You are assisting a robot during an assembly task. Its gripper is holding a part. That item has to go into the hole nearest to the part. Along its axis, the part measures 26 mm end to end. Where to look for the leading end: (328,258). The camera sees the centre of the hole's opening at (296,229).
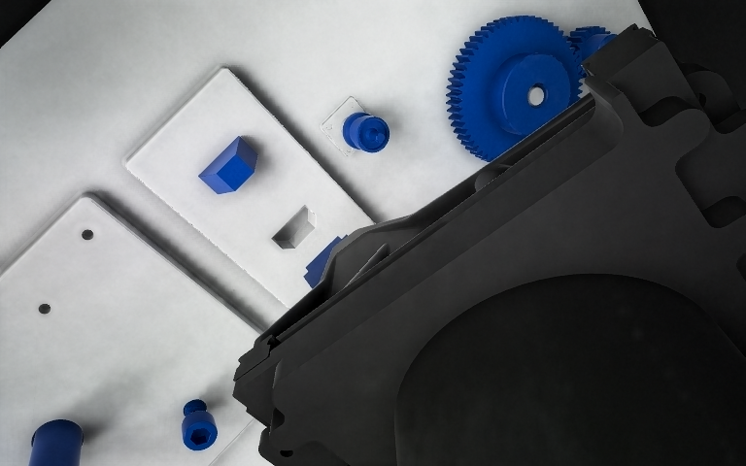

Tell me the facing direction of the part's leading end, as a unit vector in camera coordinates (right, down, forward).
[-0.32, -0.23, 0.92]

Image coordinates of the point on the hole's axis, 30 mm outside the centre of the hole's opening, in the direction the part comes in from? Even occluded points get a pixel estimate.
(319,252)

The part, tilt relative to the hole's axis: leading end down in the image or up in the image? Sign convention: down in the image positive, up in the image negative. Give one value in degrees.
3

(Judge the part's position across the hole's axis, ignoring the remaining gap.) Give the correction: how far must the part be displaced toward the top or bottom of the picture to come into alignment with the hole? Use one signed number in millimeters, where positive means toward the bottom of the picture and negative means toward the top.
-5 mm

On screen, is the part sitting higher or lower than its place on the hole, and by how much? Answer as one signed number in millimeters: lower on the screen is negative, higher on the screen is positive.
-5 mm

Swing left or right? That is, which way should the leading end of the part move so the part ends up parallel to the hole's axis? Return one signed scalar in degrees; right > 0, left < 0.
-3
